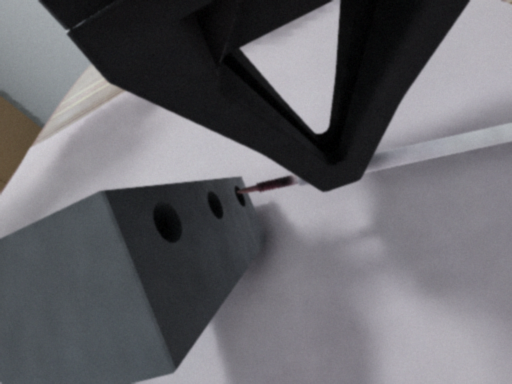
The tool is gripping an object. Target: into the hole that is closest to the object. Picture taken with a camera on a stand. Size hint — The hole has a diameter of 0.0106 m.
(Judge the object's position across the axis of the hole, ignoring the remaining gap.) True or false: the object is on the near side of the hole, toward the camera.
False
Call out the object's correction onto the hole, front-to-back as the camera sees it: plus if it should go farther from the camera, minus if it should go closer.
-6.1 mm
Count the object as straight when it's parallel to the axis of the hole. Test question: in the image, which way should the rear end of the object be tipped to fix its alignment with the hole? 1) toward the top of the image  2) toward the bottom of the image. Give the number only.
1
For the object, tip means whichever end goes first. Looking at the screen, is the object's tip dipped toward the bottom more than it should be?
No
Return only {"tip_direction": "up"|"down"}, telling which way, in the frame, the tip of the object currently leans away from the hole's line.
{"tip_direction": "up"}
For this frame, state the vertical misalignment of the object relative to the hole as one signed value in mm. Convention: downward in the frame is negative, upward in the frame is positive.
+1.3 mm
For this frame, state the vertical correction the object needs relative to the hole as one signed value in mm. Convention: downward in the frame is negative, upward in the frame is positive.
-1.3 mm
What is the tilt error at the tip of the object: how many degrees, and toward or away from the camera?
8.2° toward the camera
